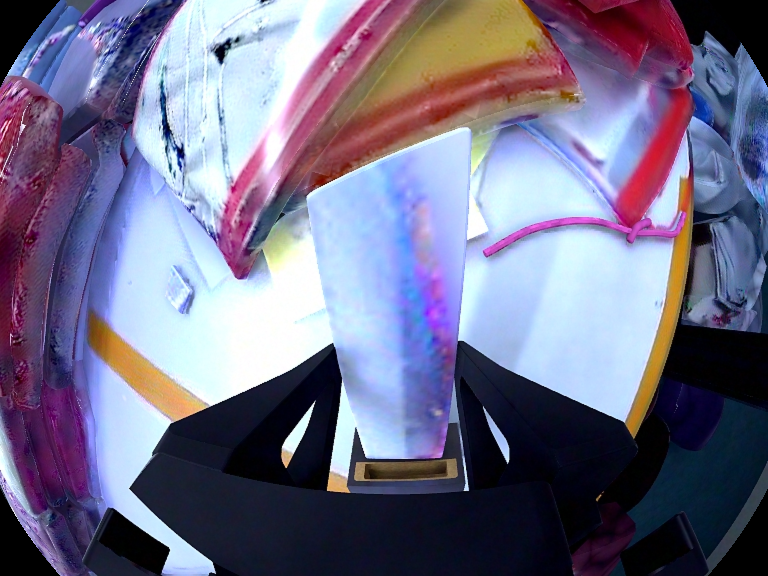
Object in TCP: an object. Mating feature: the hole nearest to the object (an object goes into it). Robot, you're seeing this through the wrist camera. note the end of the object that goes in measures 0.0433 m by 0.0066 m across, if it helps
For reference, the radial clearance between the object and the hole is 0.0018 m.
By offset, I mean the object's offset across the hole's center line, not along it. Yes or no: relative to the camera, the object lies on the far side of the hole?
Yes
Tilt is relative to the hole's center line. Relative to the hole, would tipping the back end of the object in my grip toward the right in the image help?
No
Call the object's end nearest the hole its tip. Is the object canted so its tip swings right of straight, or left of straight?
Left
